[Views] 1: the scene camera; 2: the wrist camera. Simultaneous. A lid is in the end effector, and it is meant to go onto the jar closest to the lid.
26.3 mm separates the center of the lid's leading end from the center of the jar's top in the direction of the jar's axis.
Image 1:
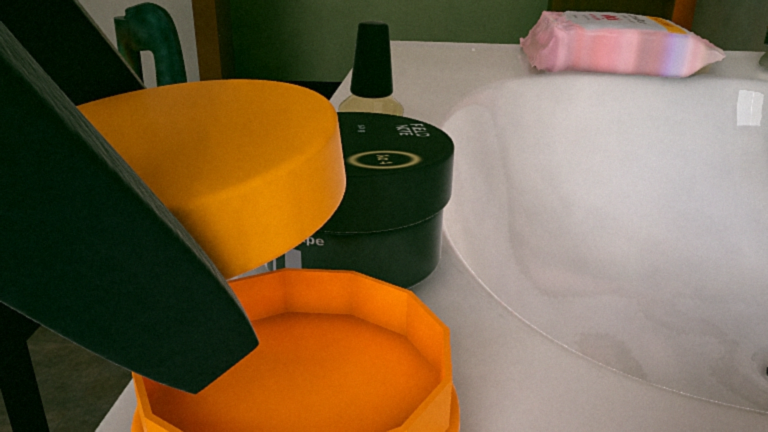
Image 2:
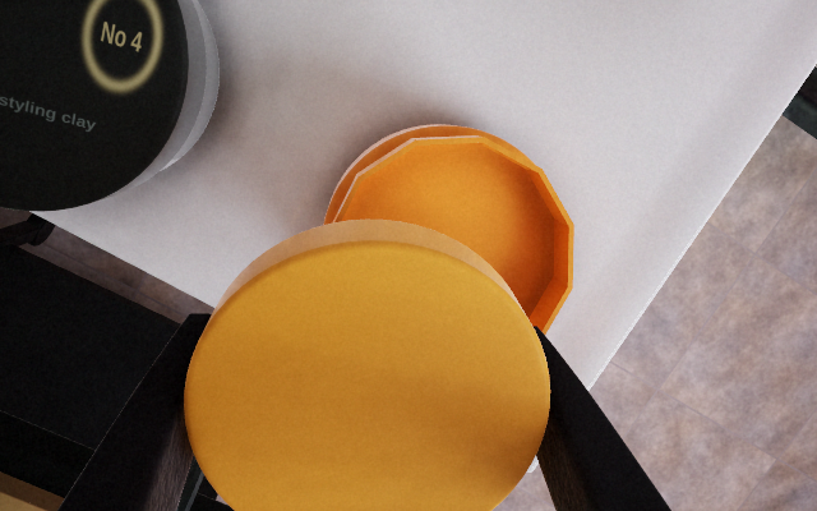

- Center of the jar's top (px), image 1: (297, 344)
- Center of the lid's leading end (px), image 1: (173, 205)
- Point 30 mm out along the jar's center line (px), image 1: (290, 215)
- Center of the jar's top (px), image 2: (452, 263)
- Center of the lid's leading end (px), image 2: (370, 374)
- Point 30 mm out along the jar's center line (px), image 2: (473, 297)
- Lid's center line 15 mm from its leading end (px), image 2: (371, 413)
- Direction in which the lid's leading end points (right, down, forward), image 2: [-0.08, -0.34, 0.94]
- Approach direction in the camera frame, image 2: [-0.07, -0.23, 0.97]
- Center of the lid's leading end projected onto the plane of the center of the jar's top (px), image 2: (368, 334)
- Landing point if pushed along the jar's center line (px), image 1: (187, 310)

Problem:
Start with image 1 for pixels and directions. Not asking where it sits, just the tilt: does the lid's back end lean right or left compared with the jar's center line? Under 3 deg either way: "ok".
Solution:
Left

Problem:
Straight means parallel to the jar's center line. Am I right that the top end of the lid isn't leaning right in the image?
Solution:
Yes

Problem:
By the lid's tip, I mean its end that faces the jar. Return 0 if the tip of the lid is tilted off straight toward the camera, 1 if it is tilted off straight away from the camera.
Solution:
1

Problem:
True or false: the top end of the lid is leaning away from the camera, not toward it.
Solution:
False

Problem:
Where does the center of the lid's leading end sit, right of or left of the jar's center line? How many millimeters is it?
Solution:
Left, 23 mm

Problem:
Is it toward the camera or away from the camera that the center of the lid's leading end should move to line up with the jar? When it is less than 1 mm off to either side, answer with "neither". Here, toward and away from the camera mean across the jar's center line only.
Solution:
Toward

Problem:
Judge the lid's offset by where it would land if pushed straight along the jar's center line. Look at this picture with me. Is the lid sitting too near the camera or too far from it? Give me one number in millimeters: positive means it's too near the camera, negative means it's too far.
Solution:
-18 mm
